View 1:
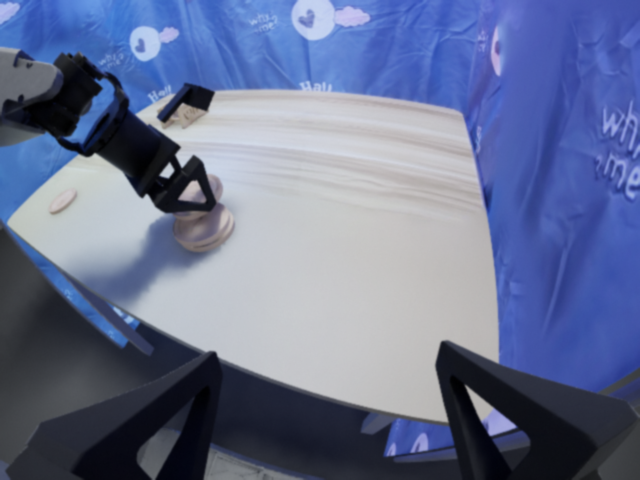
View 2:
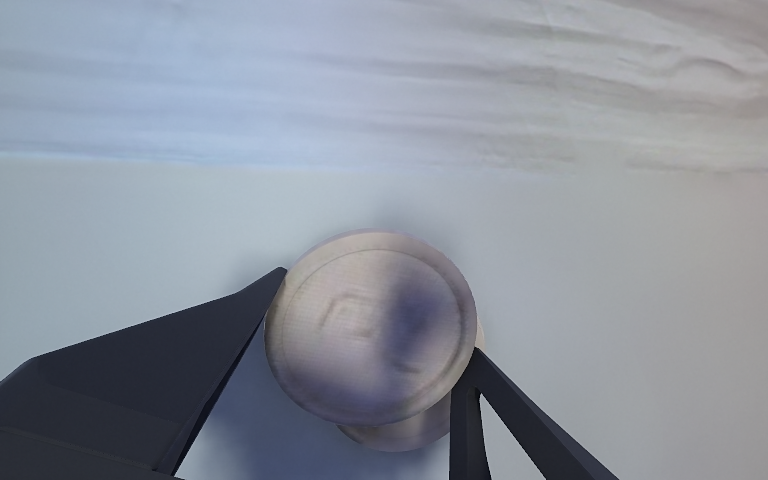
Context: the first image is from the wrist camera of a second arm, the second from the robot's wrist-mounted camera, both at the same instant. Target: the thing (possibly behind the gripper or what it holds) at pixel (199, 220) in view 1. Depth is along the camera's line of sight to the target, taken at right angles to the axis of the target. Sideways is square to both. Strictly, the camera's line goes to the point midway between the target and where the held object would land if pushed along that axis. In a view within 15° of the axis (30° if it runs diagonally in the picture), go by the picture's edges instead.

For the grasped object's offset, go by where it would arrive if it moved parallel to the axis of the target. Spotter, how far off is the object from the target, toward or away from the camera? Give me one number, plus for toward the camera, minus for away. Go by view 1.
-30.2 mm
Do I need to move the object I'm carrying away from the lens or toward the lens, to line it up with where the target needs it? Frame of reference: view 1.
I need to move it toward the lens.
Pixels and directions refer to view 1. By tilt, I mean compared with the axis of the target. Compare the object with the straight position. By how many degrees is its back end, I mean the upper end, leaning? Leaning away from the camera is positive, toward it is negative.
-4°
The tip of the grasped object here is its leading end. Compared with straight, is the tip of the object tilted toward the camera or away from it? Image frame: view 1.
The tip is tilted 4° away from the camera.
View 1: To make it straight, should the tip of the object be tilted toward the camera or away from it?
The tip should be tilted 4° toward the camera.
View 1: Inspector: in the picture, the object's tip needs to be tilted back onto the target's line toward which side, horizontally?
Left
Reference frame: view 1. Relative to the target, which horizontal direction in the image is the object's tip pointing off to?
Right
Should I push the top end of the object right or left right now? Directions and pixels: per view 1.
Right
